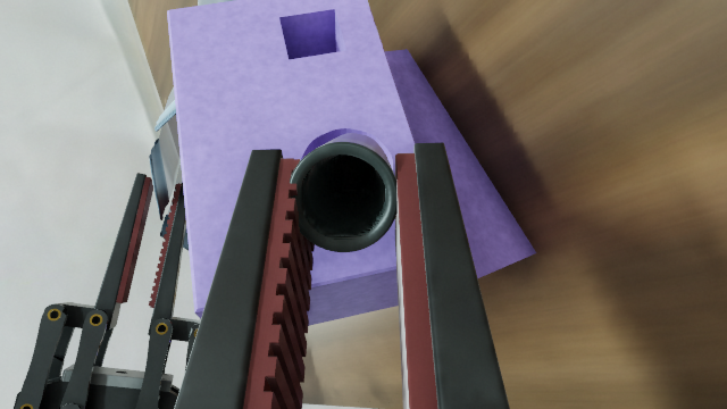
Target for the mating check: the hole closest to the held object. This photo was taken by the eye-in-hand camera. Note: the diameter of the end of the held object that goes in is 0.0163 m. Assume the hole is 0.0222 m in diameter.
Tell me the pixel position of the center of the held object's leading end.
[353, 167]
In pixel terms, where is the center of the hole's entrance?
[346, 167]
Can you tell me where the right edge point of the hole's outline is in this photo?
[393, 167]
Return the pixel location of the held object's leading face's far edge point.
[352, 132]
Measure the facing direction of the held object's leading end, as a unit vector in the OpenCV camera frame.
[0.03, -0.19, 0.98]
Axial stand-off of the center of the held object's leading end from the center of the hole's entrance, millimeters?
8 mm
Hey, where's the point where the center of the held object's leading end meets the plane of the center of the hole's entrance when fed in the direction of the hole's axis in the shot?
[353, 186]
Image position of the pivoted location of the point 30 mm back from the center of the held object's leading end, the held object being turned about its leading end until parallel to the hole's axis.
[354, 75]
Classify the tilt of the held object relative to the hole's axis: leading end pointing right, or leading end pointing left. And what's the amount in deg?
right, 3°
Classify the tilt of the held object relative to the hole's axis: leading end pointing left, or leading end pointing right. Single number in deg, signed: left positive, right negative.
-3
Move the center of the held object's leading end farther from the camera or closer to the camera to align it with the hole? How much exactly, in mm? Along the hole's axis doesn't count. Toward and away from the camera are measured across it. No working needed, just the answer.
farther, 5 mm
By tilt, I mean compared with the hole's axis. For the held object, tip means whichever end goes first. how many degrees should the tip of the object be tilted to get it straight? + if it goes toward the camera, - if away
+38°
